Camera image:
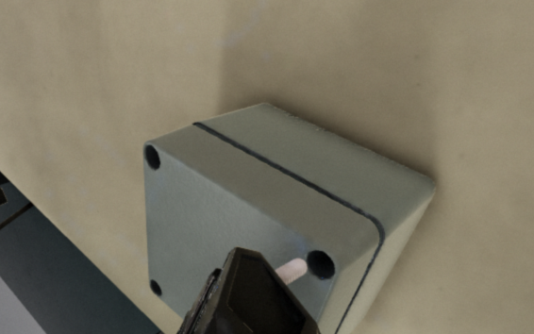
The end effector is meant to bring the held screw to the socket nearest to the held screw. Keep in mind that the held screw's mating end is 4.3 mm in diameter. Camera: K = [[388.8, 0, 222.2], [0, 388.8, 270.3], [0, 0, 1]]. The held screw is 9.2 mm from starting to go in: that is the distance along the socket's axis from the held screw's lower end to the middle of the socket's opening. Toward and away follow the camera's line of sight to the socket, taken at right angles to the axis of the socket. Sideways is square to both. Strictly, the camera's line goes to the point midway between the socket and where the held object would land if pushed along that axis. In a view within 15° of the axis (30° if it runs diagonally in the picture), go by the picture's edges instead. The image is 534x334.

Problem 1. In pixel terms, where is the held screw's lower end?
(301, 265)
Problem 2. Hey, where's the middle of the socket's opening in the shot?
(319, 265)
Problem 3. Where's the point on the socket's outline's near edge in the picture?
(329, 257)
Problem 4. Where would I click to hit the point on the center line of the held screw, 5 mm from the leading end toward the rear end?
(287, 273)
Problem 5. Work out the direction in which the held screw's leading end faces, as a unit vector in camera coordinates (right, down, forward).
[0.74, -0.38, 0.55]
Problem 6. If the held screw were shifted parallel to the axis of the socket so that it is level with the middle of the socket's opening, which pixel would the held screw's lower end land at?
(323, 248)
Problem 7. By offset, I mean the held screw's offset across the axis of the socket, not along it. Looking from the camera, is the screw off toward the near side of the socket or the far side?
Near side
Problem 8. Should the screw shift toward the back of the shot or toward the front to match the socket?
Toward the back
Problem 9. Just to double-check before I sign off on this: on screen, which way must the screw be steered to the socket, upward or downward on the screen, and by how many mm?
Downward, 2.7 mm
